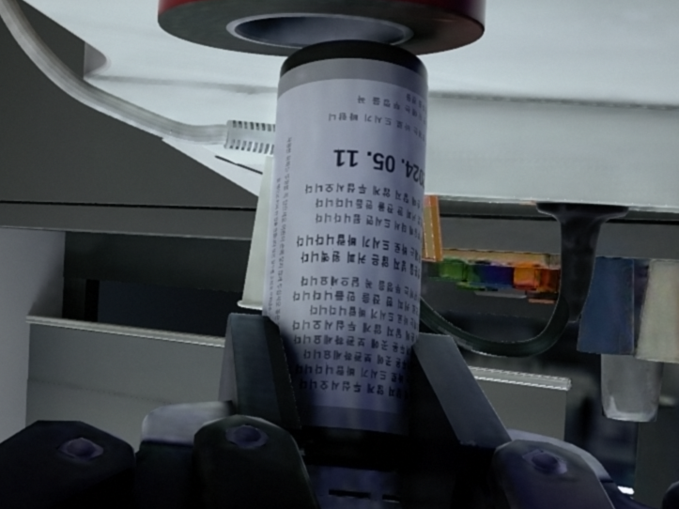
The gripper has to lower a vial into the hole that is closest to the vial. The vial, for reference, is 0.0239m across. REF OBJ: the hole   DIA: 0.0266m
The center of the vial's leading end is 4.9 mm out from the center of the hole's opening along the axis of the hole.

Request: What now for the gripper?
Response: Swing the vial's tail end 15° further from the camera, pivoting on its leading end. Move the vial 5.9 mm to the left and 1.2 mm nearer to the camera. Then guide it straight in.
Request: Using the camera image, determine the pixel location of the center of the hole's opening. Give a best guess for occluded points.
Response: (319, 33)
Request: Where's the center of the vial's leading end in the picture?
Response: (353, 66)
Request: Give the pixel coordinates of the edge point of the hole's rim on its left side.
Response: (235, 30)
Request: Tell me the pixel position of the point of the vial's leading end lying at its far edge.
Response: (351, 94)
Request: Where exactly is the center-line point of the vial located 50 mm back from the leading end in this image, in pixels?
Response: (336, 374)
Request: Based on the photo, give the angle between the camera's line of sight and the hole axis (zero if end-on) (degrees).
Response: 80°
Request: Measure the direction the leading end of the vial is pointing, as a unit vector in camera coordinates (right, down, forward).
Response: [0.08, -0.98, 0.20]
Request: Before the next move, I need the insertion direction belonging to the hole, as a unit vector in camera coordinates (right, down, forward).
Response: [0.06, -1.00, -0.05]
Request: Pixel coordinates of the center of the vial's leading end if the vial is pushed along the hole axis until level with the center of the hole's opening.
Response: (355, 35)
